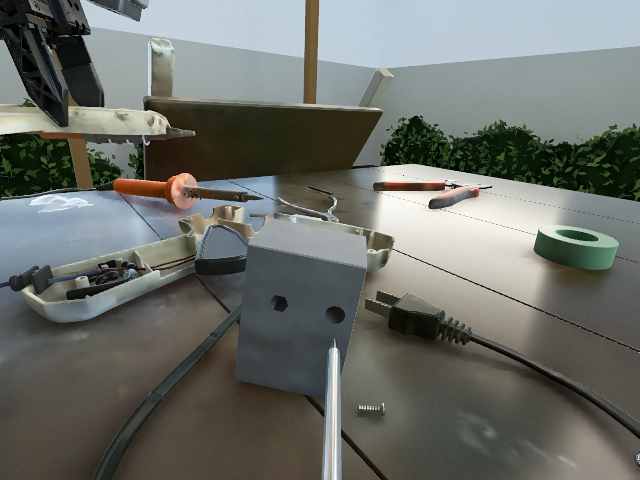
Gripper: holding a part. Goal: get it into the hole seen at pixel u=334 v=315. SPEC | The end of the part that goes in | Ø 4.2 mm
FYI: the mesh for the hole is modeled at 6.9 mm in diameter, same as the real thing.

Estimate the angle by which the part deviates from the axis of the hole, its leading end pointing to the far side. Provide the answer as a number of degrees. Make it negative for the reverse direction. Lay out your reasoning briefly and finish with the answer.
Leading end at [333, 339]
30 mm back along its center line: [333, 409]
If it were straight, that would be at [325, 406]
The difference has a component of 1.2 px to the far side
At about 2.92 px/mm, that's 1.2 / 2.92 = 0.4 mm
Its rear end leans asin(0.4 / 30) = 1° that way, so its leading end points to the near side
So: -1

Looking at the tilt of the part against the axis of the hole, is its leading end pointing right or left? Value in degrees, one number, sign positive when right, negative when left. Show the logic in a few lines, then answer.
Leading end at [333, 339]
30 mm back along its center line: [333, 409]
If it were straight, that would be at [325, 406]
The difference has a component of 7.7 px right
At about 3.78 px/mm, that's 7.7 / 3.78 = 2.0 mm
Its rear end leans asin(2.0 / 30) = 4° that way, so its leading end points left
So: -4

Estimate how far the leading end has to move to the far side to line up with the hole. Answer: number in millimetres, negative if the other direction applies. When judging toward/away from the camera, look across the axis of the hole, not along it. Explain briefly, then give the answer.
Leading end at [333, 339], hole at [334, 315]
Gap along the axis ≈ 2.5 mm
Pushed straight in, it lands at [334, 334]
Its miss has a component of 19.7 px to the far side
Scale that way ≈ 2.47 px/mm
Offset = 19.7 / 2.47 = 8.0 mm
So: -8.0

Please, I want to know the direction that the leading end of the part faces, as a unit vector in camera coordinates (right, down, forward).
[0.04, -0.36, 0.93]

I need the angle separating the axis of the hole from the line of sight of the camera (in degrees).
32 deg

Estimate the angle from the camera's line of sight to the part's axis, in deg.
37 deg

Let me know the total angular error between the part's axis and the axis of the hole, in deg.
4 deg
